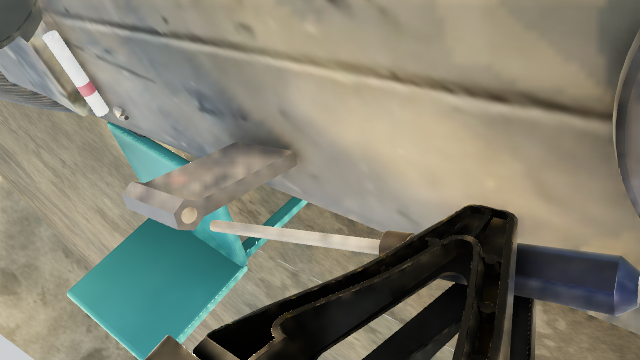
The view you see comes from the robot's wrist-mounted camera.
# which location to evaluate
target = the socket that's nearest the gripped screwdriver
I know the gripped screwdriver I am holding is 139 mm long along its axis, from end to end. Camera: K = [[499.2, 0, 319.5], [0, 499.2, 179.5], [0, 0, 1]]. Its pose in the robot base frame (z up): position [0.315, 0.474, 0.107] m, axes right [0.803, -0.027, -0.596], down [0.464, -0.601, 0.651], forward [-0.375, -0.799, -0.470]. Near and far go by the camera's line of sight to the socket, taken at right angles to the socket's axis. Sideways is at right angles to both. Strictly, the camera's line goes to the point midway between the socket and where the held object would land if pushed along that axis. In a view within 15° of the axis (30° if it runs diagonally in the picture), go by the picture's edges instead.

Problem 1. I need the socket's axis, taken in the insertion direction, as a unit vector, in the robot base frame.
[-0.90, -0.44, 0.00]
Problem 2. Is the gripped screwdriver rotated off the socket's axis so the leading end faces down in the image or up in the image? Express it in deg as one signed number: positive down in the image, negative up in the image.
8
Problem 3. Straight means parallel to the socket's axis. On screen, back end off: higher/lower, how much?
Higher, 8°
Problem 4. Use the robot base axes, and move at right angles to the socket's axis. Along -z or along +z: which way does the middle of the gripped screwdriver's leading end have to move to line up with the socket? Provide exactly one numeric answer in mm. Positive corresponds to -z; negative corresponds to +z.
-4
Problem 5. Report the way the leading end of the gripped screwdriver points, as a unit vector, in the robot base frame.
[-0.89, -0.42, 0.17]
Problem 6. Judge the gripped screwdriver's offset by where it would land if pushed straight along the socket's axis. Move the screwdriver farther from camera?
No
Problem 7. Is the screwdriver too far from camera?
Yes
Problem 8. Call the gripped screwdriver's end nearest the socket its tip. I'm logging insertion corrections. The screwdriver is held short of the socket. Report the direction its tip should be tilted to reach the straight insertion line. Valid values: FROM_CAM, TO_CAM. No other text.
FROM_CAM
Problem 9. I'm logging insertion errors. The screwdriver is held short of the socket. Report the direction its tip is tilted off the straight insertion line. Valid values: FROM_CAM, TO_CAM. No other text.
TO_CAM
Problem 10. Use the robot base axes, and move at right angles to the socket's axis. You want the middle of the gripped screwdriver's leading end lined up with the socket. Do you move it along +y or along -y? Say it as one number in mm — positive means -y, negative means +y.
-8
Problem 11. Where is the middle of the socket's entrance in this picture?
(189, 215)
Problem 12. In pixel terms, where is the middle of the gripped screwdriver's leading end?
(213, 225)
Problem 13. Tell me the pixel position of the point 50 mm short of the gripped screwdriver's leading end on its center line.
(317, 240)
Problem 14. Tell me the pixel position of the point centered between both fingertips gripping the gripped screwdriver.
(504, 241)
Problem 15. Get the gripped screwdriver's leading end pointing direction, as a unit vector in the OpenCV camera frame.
[-0.81, -0.05, 0.59]
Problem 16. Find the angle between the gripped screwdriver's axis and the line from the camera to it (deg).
43°
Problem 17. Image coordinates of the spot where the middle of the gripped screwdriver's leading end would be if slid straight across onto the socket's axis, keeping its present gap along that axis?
(193, 216)
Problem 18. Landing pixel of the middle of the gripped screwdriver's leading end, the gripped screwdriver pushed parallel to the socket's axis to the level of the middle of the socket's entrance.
(209, 223)
